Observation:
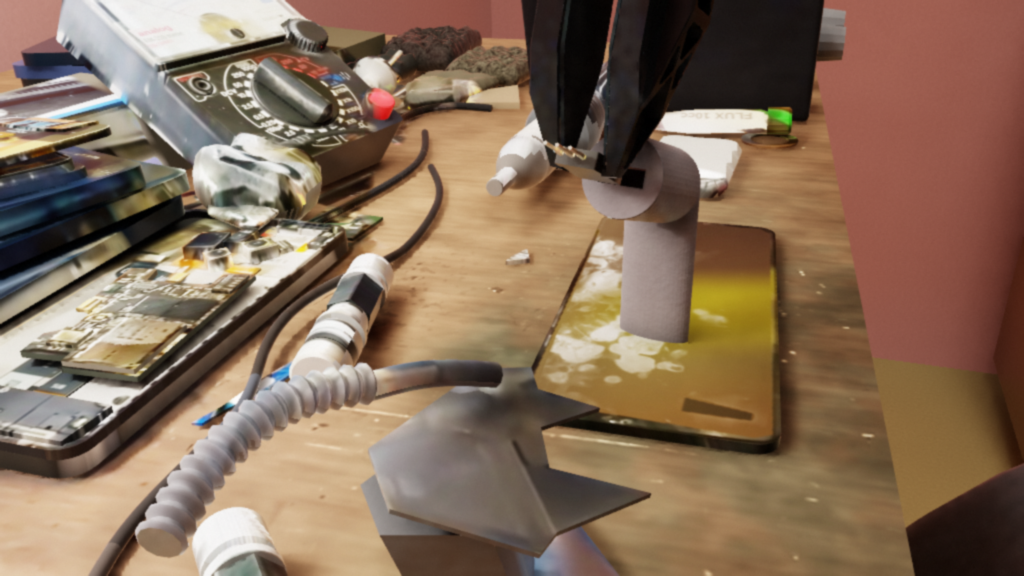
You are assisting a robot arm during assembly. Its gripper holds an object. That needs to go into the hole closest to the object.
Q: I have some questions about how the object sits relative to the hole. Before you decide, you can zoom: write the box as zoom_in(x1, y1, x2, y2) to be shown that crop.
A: zoom_in(520, 120, 660, 260)
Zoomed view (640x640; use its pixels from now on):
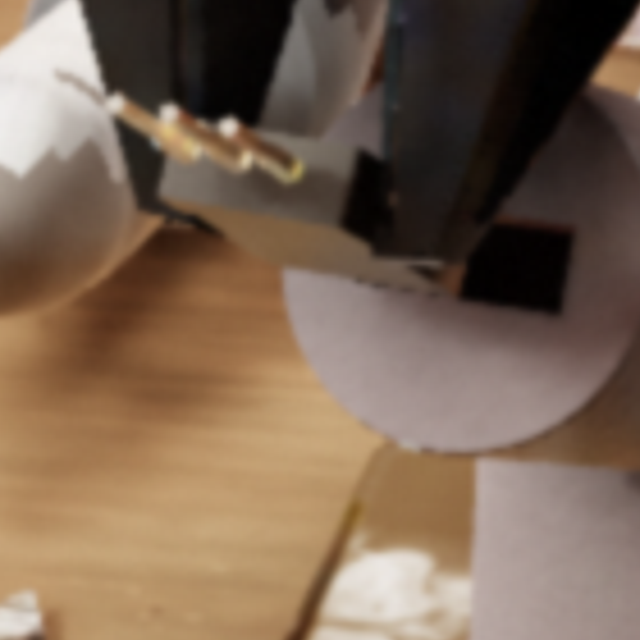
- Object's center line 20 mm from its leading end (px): (249, 160)
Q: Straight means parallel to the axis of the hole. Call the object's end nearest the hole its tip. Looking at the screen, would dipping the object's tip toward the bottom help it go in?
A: No
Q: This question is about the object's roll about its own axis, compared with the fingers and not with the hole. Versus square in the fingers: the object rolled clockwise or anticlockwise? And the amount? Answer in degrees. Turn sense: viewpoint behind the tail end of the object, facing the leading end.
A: 1 degree clockwise
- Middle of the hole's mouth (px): (463, 255)
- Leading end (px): (373, 243)
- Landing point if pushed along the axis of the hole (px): (405, 250)
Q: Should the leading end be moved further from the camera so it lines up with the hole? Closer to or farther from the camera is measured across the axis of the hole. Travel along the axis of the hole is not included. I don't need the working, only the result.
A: No
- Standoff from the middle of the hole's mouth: 5.1 mm
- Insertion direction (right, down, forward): [0.45, -0.04, 0.89]
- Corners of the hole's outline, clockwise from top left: (369, 195), (575, 226), (560, 315), (354, 283)
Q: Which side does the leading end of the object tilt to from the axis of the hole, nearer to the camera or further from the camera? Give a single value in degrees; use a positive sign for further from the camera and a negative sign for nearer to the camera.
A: 0
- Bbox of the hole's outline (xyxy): [354, 195, 575, 315]
